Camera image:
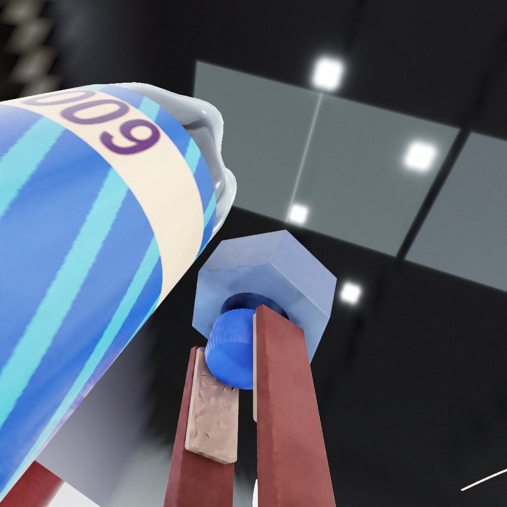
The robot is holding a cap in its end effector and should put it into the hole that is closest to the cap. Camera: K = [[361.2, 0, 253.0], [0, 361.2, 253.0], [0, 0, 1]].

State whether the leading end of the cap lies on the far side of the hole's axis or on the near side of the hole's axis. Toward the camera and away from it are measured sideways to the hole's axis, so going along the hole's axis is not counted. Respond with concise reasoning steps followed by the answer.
Leading end at (248, 335), hole at (254, 322)
Gap along the axis ≈ 5.5 mm
Pushed straight in, it lands at (252, 327)
Its miss has a component of 5.3 px to the far side
Scale that way ≈ 1.67 px/mm
Offset = 5.3 / 1.67 = 3.2 mm
Answer: far side

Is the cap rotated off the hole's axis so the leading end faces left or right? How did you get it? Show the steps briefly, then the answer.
Leading end at (248, 335)
10 mm back along its center line: (244, 354)
If it were straight, that would be at (241, 353)
The difference has a component of 3.4 px right
At about 2.55 px/mm, that's 3.4 / 2.55 = 1.3 mm
Its rear end leans asin(1.3 / 10) = 7° that way, so its leading end points left
Answer: left

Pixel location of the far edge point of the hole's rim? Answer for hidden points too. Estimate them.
(244, 345)

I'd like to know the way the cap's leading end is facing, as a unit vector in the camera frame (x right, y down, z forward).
[0.16, -0.55, 0.82]

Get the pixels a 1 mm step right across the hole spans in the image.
2.4
